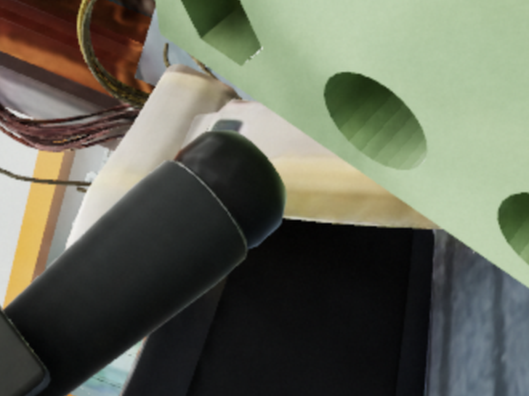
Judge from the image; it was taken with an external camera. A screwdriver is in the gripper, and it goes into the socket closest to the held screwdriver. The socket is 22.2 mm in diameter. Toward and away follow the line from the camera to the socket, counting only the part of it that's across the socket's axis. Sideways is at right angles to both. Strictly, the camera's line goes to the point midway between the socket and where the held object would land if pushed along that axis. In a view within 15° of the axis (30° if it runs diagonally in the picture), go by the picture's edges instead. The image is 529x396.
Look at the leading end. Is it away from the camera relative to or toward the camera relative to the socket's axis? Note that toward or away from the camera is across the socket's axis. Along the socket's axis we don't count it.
Away
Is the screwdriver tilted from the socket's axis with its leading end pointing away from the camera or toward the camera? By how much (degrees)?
Toward, 4.5°
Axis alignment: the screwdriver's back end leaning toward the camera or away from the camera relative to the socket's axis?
Away
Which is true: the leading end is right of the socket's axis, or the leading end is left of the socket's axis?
Left
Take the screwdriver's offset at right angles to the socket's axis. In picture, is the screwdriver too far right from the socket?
No
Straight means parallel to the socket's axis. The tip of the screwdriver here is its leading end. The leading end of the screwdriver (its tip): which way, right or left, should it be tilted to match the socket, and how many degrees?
Left, 4.8°
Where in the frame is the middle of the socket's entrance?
(373, 122)
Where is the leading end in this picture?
(261, 161)
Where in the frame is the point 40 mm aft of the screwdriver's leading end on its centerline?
(73, 320)
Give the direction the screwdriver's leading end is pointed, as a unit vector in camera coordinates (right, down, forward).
[0.71, -0.58, 0.41]
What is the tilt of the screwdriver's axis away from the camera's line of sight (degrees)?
70.7°
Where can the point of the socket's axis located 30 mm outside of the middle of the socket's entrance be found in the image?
(264, 239)
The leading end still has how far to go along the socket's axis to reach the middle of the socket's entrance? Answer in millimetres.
17.7 mm
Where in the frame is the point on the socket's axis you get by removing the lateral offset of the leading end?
(312, 188)
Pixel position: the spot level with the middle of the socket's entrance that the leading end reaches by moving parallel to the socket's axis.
(323, 99)
